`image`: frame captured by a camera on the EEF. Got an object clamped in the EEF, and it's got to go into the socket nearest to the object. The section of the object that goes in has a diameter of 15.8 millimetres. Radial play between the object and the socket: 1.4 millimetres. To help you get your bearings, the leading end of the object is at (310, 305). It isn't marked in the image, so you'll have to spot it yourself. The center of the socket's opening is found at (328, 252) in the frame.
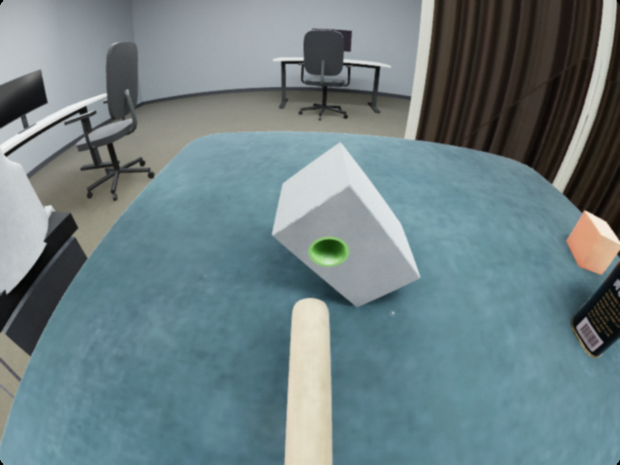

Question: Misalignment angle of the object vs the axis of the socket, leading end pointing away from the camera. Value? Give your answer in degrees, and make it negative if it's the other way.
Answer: +1.1
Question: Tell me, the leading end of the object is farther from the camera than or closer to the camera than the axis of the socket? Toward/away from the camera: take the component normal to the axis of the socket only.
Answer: Closer
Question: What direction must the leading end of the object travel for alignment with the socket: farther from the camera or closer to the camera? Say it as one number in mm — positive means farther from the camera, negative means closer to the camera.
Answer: +2.0
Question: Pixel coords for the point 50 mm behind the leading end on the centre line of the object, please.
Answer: (307, 421)
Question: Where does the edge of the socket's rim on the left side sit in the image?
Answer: (311, 252)
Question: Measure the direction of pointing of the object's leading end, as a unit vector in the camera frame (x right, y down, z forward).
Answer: [0.02, -0.62, 0.78]
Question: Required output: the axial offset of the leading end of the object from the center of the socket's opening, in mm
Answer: 34.8 mm
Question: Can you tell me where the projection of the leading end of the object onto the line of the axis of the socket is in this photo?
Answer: (331, 307)
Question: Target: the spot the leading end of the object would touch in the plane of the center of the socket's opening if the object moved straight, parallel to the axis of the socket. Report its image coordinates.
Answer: (312, 249)
